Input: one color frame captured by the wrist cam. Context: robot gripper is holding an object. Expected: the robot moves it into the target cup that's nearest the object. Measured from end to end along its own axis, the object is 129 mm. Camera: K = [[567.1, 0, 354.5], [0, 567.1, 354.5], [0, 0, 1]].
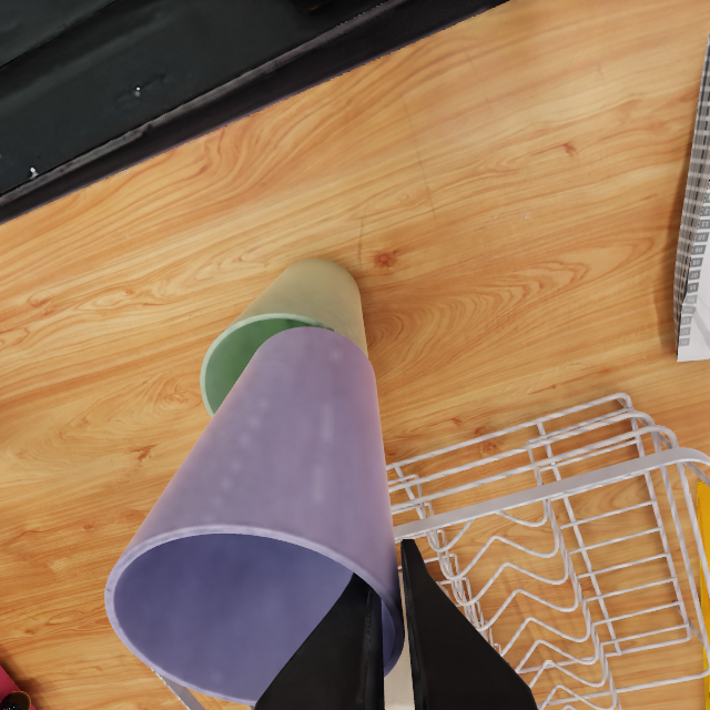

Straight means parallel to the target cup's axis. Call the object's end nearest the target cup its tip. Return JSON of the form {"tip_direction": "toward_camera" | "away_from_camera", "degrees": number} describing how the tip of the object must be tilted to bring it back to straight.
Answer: {"tip_direction": "away_from_camera", "degrees": 5}
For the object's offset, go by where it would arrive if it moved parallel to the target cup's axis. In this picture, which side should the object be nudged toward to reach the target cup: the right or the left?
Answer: It should be nudged toward the left.
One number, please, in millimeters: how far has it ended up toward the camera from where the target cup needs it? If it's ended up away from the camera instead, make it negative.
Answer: +16.9 mm
